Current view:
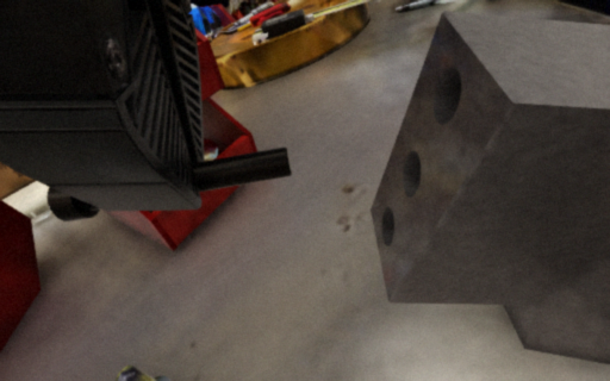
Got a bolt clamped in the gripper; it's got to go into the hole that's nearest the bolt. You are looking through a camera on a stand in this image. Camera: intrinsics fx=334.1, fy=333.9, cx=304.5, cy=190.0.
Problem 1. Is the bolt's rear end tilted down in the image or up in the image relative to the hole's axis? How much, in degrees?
13° down
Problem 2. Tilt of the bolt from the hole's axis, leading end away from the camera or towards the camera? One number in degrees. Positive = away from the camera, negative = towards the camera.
-7
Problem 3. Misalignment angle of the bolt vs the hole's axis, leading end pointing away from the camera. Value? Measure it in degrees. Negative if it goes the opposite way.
-7
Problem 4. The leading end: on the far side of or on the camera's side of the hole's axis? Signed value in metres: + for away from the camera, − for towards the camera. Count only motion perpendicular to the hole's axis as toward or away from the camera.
0.0037
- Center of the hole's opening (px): (411, 174)
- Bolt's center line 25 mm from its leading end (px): (205, 176)
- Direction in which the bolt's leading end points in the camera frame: [0.98, -0.17, -0.07]
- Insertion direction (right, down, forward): [1.00, 0.04, 0.08]
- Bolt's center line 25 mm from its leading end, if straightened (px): (200, 156)
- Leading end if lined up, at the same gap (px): (289, 168)
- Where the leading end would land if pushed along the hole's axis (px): (406, 166)
